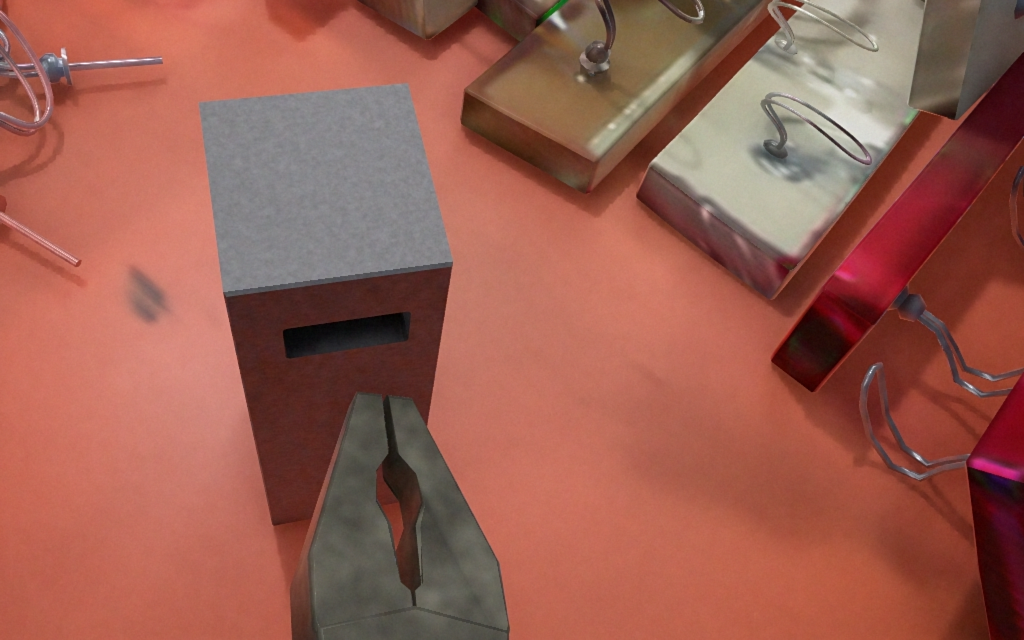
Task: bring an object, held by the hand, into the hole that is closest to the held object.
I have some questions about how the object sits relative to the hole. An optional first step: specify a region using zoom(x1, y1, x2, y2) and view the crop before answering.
zoom(140, 130, 650, 640)
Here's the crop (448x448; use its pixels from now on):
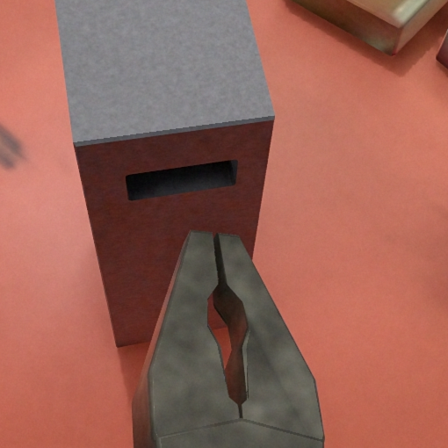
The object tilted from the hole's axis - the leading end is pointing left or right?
right
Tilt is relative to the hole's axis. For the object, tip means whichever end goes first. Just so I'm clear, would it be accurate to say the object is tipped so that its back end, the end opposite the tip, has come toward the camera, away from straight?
Yes
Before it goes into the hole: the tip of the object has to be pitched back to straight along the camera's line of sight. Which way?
Toward the lens
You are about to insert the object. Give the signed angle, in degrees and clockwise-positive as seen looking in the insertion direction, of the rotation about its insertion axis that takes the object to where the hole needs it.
-18°
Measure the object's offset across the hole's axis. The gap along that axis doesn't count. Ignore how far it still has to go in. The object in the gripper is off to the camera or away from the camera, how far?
To the camera, 1.6 mm.
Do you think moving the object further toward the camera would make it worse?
Yes
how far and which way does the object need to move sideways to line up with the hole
2.7 mm left
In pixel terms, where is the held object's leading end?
(210, 239)
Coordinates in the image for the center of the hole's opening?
(182, 180)
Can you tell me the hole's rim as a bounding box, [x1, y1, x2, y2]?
[125, 158, 238, 201]
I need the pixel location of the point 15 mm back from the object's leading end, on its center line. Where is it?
(218, 319)
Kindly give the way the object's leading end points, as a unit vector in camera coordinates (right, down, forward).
[-0.16, -0.76, 0.63]
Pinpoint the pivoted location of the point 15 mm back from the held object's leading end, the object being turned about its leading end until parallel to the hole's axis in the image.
(228, 326)
